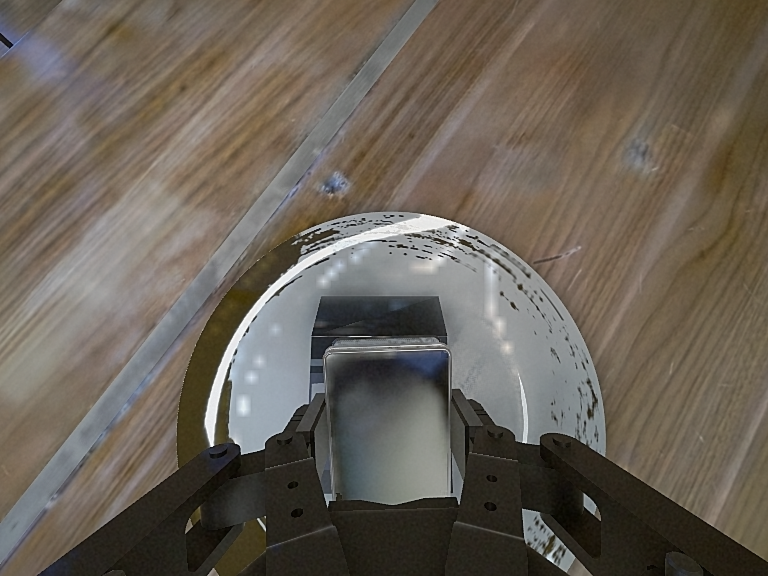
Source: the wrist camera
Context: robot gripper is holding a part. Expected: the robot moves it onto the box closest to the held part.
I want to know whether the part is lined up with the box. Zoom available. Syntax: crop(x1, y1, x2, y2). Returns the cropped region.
crop(130, 150, 500, 520)
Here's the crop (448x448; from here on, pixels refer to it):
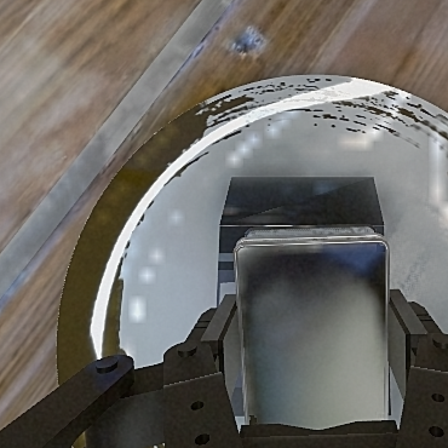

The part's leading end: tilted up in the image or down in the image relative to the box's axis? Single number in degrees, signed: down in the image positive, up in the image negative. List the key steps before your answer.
Leading end at (312, 311)
20 mm back along its center line: (314, 343)
If it were straight, that would be at (313, 322)
The difference has a component of 22.4 px down in the image
At about 3.06 px/mm, that's 22.4 / 3.06 = 7.3 mm
Its tail end leans asin(7.3 / 20) = 21° that way, so its leading end points up in the image
Final answer: -21

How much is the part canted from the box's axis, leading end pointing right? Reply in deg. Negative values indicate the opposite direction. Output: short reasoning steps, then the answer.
Leading end at (312, 311)
20 mm back along its center line: (314, 343)
If it were straight, that would be at (313, 322)
The difference has a component of 0.4 px right
At about 2.87 px/mm, that's 0.4 / 2.87 = 0.1 mm
Its tail end leans asin(0.1 / 20) = 0° that way
Final answer: 0

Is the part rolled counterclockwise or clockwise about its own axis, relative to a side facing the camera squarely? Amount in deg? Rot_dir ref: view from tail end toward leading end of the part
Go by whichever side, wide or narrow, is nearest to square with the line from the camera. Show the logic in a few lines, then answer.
Across its leading end, its midline runs from (250, 313) to (375, 309)
Square to the camera, that would run from (250, 314) to (375, 309)
So it's rolled about 1° clockwise
Final answer: Clockwise, 1°

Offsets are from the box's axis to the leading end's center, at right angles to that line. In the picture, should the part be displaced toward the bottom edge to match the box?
Yes

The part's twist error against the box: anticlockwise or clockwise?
The twist error is anticlockwise.

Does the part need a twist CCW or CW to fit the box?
It needs a 2° twist CW.

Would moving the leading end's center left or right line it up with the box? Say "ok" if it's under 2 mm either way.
Left

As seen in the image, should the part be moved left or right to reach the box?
Left

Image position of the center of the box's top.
(301, 315)

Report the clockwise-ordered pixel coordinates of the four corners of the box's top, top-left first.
(218, 222), (384, 222), (392, 417), (210, 417)

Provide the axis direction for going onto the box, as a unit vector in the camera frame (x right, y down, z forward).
[0.00, 0.19, 0.98]

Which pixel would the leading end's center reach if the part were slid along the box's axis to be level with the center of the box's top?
(312, 303)
